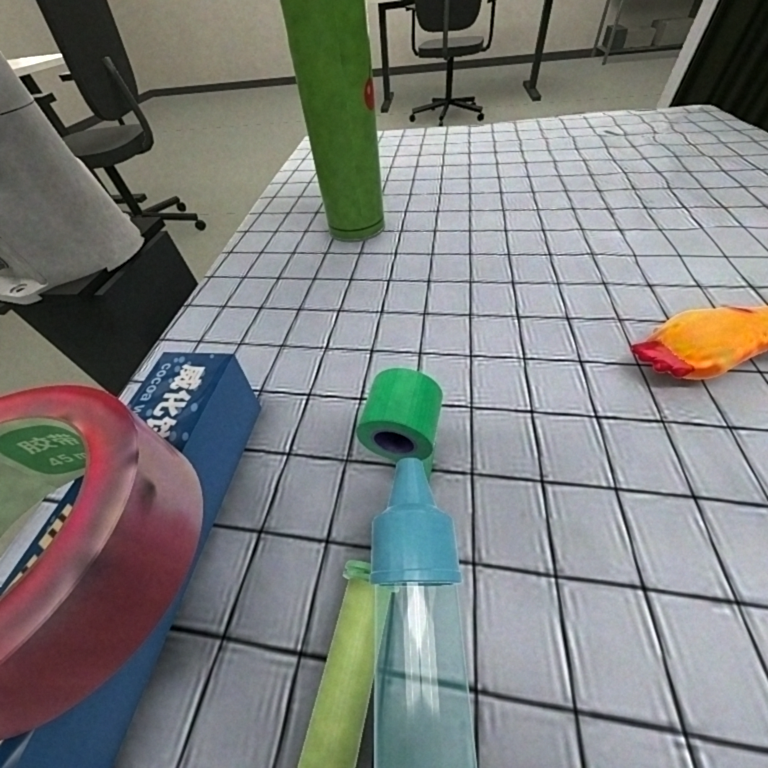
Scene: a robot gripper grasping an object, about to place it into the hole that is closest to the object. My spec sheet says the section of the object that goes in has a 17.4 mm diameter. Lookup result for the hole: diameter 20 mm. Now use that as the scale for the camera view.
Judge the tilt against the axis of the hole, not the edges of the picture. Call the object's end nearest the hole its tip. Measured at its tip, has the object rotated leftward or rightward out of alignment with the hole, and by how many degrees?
Leftward, 15°
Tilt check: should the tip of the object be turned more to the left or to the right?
right
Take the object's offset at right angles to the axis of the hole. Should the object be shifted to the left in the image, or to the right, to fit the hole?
It should be shifted to the left.
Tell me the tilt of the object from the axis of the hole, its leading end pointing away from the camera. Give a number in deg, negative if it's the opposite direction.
-4
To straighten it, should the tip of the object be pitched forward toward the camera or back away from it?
The tip should be pitched back away from the camera.
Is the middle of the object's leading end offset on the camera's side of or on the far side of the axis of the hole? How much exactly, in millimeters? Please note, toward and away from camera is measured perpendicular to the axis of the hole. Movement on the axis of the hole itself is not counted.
camera's side, 5 mm
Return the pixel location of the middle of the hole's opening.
(393, 442)
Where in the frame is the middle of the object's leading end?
(409, 461)
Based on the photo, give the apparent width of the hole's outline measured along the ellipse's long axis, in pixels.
41 px
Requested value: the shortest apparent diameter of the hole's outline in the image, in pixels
19 px
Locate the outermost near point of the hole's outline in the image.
(395, 432)
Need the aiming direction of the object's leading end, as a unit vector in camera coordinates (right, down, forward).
[-0.01, -0.84, 0.54]
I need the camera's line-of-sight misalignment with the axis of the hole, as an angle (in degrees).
62°
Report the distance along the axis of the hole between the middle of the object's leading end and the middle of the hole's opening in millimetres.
10 mm
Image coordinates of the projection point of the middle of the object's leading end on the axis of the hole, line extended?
(388, 461)
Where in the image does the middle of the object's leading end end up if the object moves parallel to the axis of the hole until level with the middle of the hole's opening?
(413, 442)
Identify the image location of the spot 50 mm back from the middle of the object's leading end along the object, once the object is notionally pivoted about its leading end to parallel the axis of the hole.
(381, 585)
